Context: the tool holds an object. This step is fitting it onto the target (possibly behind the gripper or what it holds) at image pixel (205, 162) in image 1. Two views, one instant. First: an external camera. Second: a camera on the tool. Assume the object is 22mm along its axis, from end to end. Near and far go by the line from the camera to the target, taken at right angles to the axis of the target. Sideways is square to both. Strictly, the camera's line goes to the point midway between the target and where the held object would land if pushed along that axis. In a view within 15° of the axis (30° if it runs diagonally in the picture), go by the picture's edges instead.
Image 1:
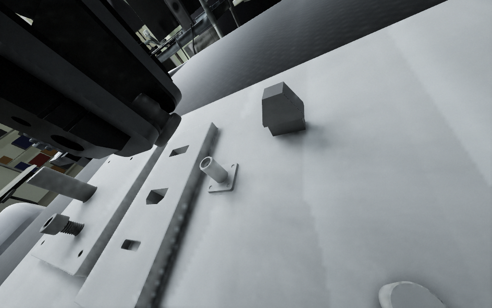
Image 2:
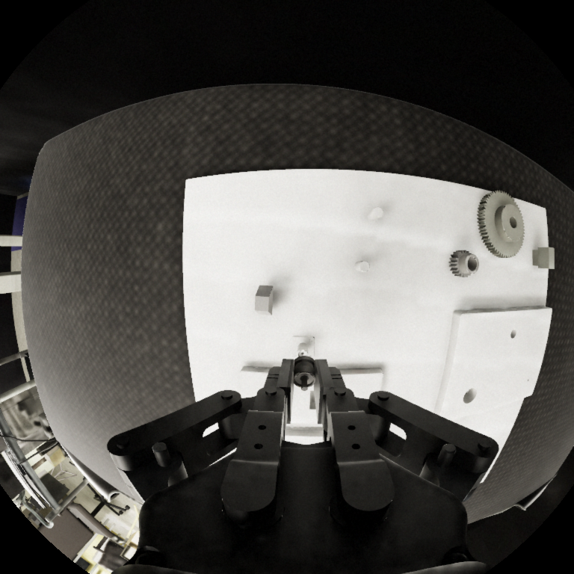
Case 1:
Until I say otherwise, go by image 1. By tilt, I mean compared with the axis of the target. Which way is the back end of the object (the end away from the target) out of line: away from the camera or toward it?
Away from the camera

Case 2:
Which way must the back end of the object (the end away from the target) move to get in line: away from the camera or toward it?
Toward it

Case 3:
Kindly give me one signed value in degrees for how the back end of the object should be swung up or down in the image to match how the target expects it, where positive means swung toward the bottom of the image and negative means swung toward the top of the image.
-11°

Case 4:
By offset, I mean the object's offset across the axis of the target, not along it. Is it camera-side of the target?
Yes.

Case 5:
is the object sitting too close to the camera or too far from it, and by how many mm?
too close to the camera, 3.3 mm
